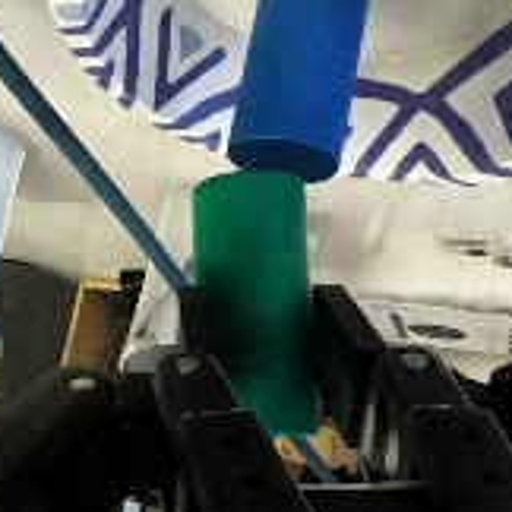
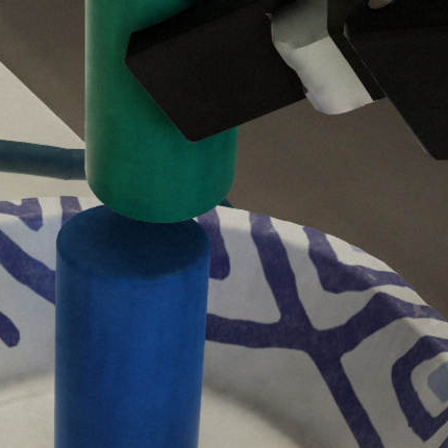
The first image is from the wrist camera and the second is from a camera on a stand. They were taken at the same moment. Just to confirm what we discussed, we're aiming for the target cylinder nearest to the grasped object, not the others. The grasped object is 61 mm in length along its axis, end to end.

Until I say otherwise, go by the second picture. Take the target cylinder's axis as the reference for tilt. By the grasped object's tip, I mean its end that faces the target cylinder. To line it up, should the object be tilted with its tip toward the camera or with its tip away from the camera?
Tilt it 13.6° with its tip toward the camera.

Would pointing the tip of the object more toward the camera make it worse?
No

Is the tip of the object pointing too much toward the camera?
No

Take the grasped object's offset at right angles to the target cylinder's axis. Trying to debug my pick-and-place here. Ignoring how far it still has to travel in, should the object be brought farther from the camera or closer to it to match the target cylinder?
Closer

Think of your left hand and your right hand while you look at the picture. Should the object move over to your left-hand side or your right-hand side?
It should move over to the left-hand side.
